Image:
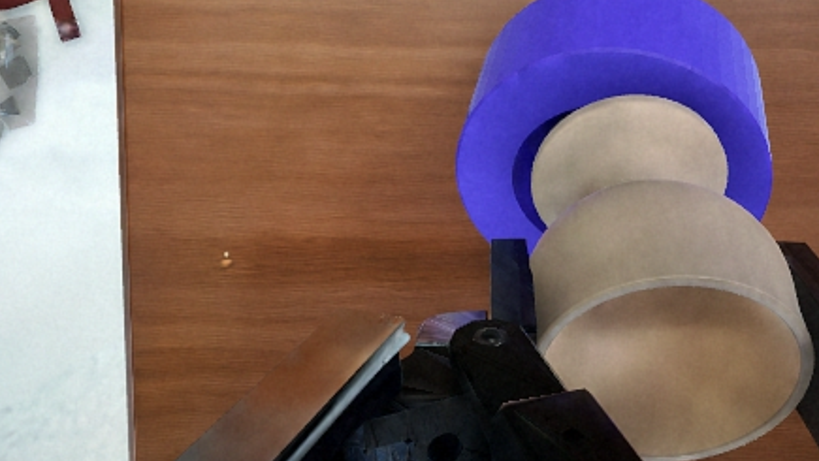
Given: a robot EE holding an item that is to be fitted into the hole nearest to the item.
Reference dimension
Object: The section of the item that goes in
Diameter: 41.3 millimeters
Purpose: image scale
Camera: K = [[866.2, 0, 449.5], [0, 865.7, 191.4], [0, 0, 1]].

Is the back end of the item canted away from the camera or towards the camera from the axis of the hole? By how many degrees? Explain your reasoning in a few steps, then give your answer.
If it were straight, the item would be seen about 38° from end-on
It's seen about 37° from end-on
Its back end leans 38 - 37 = 1° towards the camera, so its leading end points away from the camera
Answer: Towards, 1°

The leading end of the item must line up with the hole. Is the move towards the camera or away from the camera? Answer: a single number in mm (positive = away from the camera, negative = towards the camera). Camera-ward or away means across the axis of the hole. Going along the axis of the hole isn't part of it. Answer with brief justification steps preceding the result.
Leading end at [626, 173], hole at [607, 185]
Gap along the axis ≈ 4.3 mm
Pushed straight in, it lands at [626, 161]
Its miss has a component of 25.2 px towards the camera
Scale that way ≈ 3.53 px/mm
Offset = 25.2 / 3.53 = 7.1 mm
Answer: 7.1

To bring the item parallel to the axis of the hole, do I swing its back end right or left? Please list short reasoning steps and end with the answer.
Leading end at [626, 173]
50 mm back along its center line: [660, 345]
If it were straight, that would be at [614, 349]
The difference has a component of 45.6 px right
At about 5.94 px/mm, that's 45.6 / 5.94 = 7.7 mm
Its back end leans asin(7.7 / 50) = 9° that way, so its leading end points left
Answer: Left

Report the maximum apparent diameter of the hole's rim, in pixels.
196 px

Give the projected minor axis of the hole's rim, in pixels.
150 px

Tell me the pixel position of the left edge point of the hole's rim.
[511, 178]

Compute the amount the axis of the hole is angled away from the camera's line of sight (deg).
39°

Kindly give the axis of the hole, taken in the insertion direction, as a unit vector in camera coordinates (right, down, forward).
[0.19, -0.63, 0.75]

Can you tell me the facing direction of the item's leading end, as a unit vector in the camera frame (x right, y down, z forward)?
[0.04, -0.61, 0.79]
